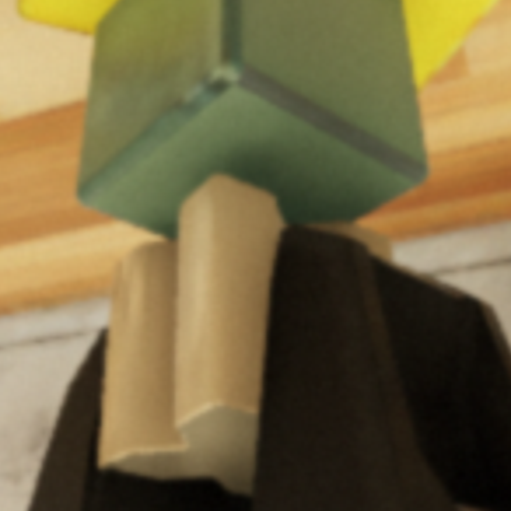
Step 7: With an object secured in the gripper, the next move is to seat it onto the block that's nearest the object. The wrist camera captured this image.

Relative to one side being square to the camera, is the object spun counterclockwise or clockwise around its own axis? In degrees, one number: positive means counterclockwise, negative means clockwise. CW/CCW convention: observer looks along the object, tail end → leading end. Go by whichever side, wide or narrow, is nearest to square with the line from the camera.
-35

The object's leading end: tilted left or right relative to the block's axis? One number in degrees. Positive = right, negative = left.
-1

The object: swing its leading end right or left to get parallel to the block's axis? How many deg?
1 deg right

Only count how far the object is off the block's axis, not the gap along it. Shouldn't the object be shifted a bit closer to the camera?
Yes

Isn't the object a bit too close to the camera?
No
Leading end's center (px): (247, 252)
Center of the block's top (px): (248, 194)
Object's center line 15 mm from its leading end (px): (249, 371)
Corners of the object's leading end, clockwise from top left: (108, 267), (215, 169), (395, 236), (270, 314)
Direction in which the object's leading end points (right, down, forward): [0.00, -0.84, 0.54]
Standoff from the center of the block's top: 2.5 mm
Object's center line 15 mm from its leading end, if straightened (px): (248, 371)
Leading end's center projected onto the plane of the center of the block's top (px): (246, 235)
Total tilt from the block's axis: 1 deg
